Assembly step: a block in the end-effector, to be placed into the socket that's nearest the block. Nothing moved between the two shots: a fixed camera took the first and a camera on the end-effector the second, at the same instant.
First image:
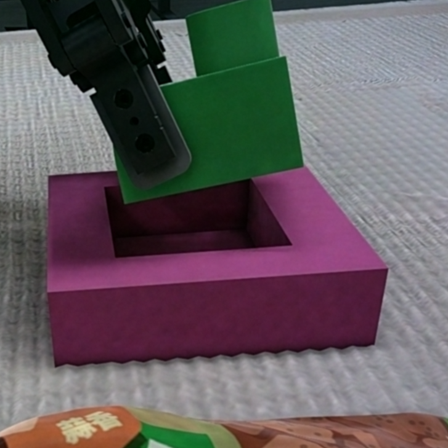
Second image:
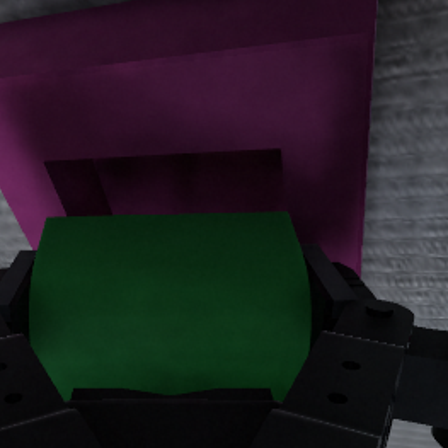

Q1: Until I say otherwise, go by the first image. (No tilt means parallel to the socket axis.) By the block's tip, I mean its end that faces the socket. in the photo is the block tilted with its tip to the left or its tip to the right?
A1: right

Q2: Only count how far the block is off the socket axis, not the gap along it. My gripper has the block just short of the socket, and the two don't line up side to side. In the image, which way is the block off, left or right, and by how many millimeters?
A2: Right, 8.9 mm

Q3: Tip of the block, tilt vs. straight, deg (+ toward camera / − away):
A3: 15.2°

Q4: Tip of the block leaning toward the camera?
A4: Yes

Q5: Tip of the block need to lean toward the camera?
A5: No
